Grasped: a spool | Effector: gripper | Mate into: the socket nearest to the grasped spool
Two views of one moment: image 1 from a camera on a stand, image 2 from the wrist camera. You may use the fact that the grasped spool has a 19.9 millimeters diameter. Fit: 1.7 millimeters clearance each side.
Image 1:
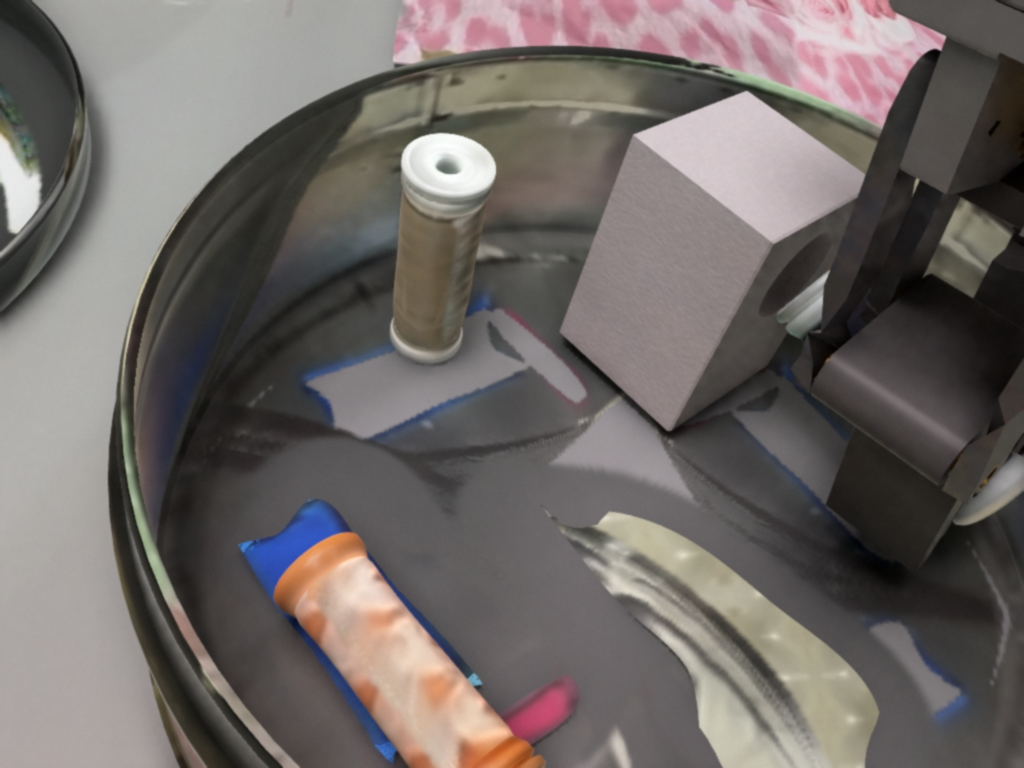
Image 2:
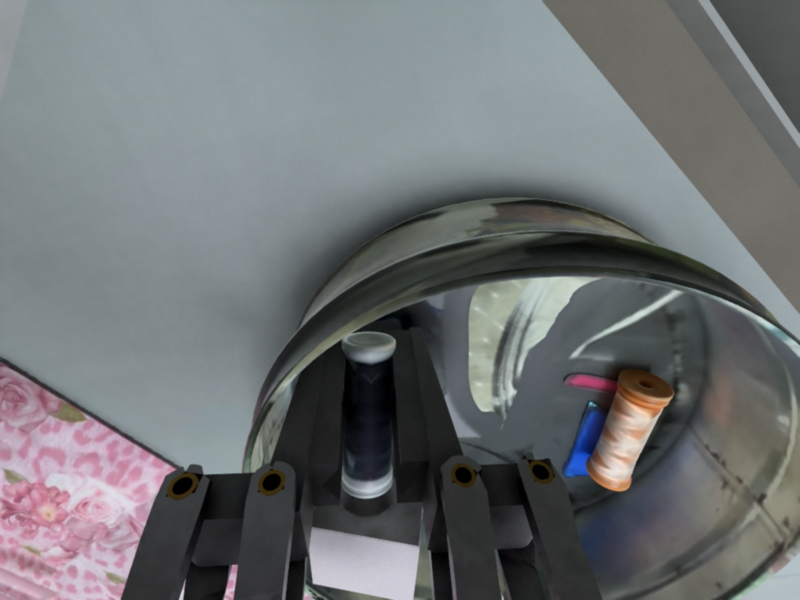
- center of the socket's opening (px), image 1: x=796, y=275
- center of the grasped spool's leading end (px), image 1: x=811, y=286
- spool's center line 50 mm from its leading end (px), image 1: x=969, y=466
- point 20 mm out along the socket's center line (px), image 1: x=869, y=332
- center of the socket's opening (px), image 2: x=367, y=487
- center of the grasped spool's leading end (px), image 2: x=367, y=481
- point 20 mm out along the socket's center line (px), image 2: x=367, y=452
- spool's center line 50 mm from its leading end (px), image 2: x=368, y=360
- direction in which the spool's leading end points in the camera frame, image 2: [-0.03, 0.98, 0.19]
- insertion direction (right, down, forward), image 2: [-0.05, 0.89, 0.45]
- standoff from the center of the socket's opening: 4.1 mm
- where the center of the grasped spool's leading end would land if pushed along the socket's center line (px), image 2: x=367, y=488
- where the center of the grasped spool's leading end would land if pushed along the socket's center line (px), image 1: x=796, y=275

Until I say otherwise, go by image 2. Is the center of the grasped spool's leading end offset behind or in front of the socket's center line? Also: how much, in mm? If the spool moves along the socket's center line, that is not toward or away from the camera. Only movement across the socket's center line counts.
in front, 0.1 mm

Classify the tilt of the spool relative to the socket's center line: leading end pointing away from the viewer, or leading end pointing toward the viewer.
toward

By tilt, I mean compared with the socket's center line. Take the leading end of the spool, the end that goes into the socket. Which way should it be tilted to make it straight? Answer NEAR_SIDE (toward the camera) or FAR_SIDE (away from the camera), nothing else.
FAR_SIDE

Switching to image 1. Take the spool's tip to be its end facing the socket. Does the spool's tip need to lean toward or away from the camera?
It needs to lean away from the camera.

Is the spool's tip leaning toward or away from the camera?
It's leaning toward the camera.
